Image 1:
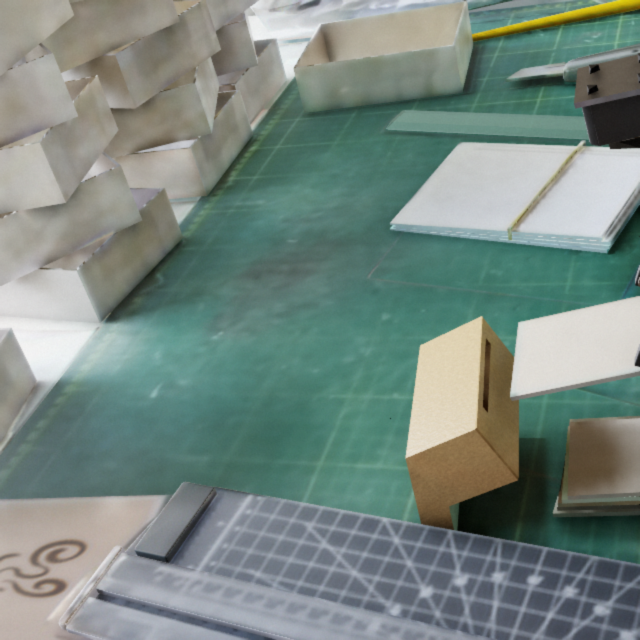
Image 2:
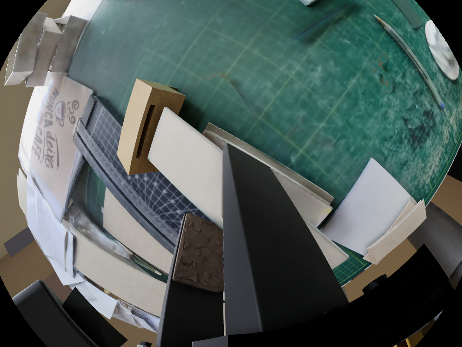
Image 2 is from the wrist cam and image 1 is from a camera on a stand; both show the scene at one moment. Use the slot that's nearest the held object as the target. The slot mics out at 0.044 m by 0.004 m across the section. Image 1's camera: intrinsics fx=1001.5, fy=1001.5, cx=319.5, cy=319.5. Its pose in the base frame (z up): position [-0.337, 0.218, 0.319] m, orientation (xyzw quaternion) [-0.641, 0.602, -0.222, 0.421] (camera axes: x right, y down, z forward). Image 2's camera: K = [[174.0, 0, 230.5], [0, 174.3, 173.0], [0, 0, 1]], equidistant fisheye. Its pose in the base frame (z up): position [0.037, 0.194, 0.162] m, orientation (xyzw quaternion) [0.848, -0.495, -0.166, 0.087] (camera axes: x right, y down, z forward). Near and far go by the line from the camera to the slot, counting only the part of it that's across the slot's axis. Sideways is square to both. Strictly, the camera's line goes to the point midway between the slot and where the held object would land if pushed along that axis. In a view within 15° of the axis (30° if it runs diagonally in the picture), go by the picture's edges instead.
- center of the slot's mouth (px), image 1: [486, 373]
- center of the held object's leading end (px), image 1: [513, 360]
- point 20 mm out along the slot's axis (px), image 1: [529, 354]
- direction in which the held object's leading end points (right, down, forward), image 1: [-0.86, 0.22, 0.46]
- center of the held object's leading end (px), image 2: [155, 134]
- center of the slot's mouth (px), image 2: [144, 132]
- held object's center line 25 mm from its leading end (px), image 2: [177, 154]
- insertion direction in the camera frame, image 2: [-0.71, -0.58, 0.40]
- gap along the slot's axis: 11 mm
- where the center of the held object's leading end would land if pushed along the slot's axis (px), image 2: [148, 127]
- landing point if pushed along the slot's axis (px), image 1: [490, 371]
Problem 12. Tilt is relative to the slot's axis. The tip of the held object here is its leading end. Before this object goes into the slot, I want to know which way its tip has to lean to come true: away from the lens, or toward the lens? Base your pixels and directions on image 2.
Away from the lens
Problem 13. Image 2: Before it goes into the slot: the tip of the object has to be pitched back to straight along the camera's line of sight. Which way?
Away from the lens
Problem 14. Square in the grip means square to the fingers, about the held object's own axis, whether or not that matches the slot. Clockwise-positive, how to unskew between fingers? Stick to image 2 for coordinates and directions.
+7°
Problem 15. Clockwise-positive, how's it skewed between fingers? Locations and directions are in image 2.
-7°
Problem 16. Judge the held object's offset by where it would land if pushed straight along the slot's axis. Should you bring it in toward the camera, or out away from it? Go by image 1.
In toward the camera
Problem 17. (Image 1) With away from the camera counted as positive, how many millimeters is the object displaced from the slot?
5 mm
